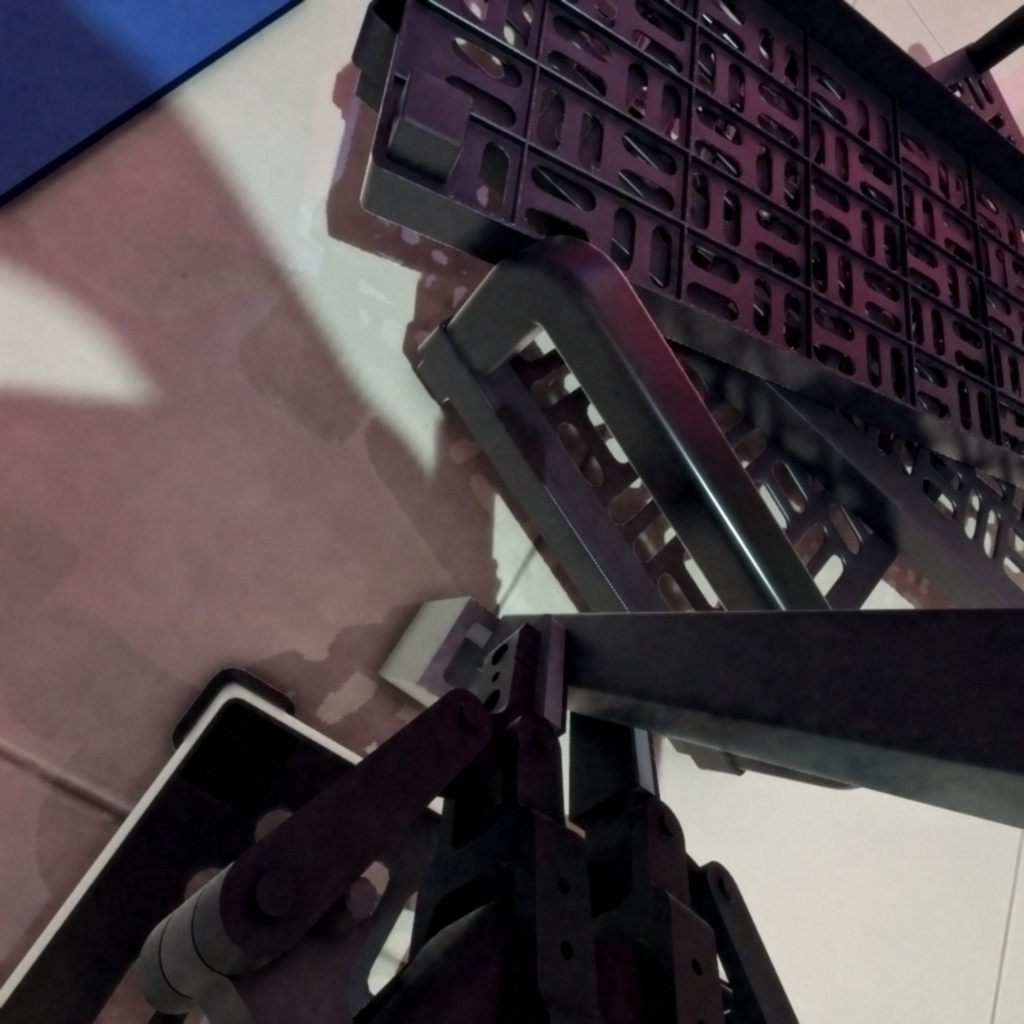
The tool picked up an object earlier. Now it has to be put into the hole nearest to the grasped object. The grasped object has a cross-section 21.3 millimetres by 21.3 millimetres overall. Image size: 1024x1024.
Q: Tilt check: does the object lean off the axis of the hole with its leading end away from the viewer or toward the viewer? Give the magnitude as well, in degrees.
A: 0°
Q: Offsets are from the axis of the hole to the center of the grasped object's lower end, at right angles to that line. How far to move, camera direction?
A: 9.1 mm toward the camera.
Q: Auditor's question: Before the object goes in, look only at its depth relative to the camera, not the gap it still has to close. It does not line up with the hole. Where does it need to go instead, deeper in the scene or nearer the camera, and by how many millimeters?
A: Nearer the camera, 9.1 mm
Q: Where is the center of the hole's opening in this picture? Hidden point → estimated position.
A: (483, 666)
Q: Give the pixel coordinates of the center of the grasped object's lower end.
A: (512, 655)
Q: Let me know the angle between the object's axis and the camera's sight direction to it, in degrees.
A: 26°
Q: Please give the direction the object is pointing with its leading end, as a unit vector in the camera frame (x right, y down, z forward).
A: [-0.43, 0.15, 0.89]
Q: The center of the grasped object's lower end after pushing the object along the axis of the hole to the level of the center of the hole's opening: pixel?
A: (509, 655)
